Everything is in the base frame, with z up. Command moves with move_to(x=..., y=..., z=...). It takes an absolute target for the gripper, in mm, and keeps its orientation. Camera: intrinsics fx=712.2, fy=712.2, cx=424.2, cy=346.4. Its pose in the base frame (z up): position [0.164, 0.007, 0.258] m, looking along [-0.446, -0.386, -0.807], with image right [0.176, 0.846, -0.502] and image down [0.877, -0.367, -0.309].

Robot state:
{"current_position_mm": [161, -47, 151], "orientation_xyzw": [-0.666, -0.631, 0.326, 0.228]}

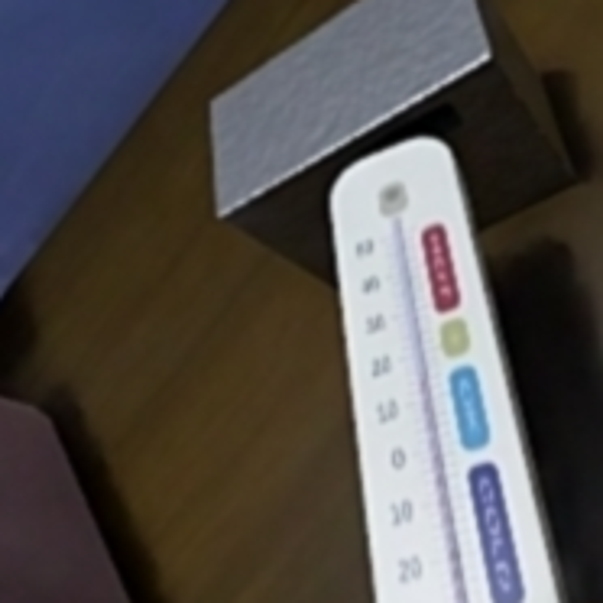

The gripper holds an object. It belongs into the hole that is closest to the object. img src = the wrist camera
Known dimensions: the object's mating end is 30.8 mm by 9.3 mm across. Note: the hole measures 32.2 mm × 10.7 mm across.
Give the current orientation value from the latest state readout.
[-0.666, -0.631, 0.326, 0.228]

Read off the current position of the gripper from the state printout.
[161, -47, 151]

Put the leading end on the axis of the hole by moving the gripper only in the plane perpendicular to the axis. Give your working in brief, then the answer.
Now at [161, -47, 151]
Move by [0, 0, -8]
x: 161 + 0 = 161
y: -47 + 0 = -47
z: 151 - 8 = 143
So: move_to(x=161, y=-47, z=143)
